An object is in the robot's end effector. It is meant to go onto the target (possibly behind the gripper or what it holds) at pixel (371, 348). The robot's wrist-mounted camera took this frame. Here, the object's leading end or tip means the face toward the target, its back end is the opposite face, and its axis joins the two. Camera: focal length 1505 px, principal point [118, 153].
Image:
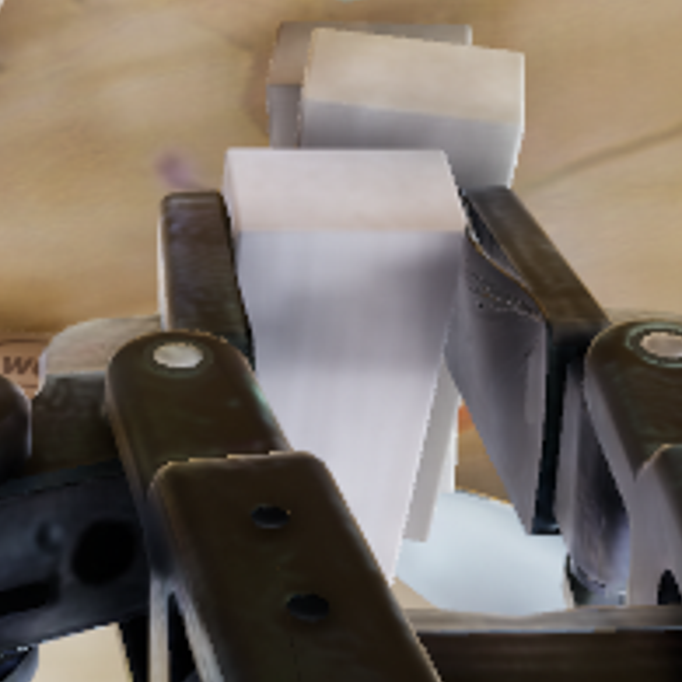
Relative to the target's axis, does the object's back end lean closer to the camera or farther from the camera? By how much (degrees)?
closer, 2°
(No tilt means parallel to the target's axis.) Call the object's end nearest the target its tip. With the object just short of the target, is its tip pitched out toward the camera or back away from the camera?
Back away from the camera
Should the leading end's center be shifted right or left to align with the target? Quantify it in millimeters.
right, 8 mm
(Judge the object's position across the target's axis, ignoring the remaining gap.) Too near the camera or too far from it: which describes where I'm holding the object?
Too far from it.
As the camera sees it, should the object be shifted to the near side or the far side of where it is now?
the near side
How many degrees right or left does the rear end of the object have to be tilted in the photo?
13° left.
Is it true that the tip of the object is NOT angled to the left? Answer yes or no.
no
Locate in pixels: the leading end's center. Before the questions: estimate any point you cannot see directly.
[300, 384]
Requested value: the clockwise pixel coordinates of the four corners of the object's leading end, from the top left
[224, 145], [444, 146], [360, 570], [187, 571]
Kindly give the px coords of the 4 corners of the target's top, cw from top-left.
[297, 94], [528, 124], [430, 547], [252, 517]
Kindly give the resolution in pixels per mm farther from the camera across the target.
5.5
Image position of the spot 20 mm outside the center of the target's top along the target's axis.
[359, 473]
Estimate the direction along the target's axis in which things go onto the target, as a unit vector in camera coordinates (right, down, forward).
[0.20, -0.62, 0.76]
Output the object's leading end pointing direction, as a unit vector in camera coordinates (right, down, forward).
[-0.03, -0.61, 0.79]
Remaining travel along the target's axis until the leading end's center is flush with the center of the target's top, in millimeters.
4 mm
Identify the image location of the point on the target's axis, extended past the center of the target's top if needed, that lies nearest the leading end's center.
[369, 374]
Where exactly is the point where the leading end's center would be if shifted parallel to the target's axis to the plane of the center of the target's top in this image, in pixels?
[304, 358]
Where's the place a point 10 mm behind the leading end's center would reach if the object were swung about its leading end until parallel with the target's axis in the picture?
[292, 445]
